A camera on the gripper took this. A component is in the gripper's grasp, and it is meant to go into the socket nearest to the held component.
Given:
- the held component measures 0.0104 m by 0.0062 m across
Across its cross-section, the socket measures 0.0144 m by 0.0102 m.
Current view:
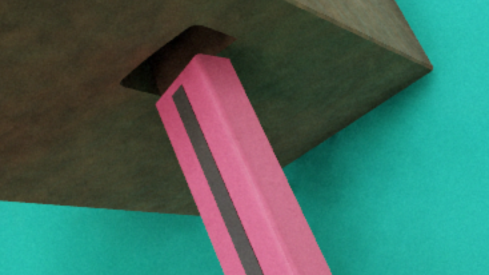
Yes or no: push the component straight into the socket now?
No. Swing the component's rear end 8° away from the viewer, pivoting on its leading end. Turn it 14° clockwise, as seen from its rear end. Move the component 1.6 mm toward the viewer. Then guide it straight in.

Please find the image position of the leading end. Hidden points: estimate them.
(190, 81)

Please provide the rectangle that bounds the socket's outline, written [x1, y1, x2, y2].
[113, 21, 238, 96]

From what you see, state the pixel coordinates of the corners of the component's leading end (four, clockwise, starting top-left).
(193, 52), (229, 58), (187, 107), (152, 103)

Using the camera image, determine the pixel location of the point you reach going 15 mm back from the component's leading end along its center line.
(230, 173)

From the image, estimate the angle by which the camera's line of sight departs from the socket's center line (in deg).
62°

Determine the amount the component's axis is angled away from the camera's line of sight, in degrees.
56°

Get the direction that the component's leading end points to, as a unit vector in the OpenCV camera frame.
[-0.34, -0.77, 0.54]

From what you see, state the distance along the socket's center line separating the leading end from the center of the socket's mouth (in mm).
2.7 mm

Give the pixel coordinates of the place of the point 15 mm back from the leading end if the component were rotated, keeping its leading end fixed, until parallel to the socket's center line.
(232, 179)

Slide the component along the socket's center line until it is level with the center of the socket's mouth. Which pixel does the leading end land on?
(183, 64)

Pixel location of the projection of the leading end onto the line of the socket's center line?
(183, 78)
